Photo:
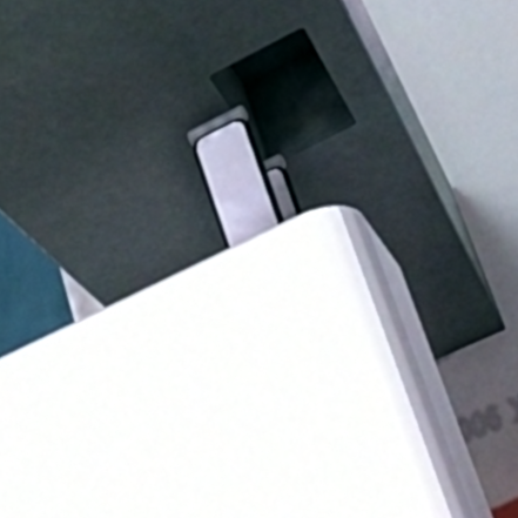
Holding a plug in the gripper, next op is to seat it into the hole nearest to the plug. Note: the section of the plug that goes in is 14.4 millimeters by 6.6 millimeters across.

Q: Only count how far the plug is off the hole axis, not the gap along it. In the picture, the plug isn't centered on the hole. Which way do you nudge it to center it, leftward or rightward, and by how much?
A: Rightward, 6.6 mm

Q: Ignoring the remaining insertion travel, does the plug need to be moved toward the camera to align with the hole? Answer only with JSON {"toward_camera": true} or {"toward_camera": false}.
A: {"toward_camera": true}

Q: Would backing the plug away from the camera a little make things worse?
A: Yes

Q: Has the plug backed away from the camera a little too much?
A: Yes

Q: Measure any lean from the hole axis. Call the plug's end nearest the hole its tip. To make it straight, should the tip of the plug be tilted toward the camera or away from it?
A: The tip should be tilted 7° away from the camera.

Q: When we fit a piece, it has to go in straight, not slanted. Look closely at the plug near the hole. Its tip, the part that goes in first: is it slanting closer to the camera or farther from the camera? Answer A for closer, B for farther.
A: A

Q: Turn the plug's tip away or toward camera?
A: away
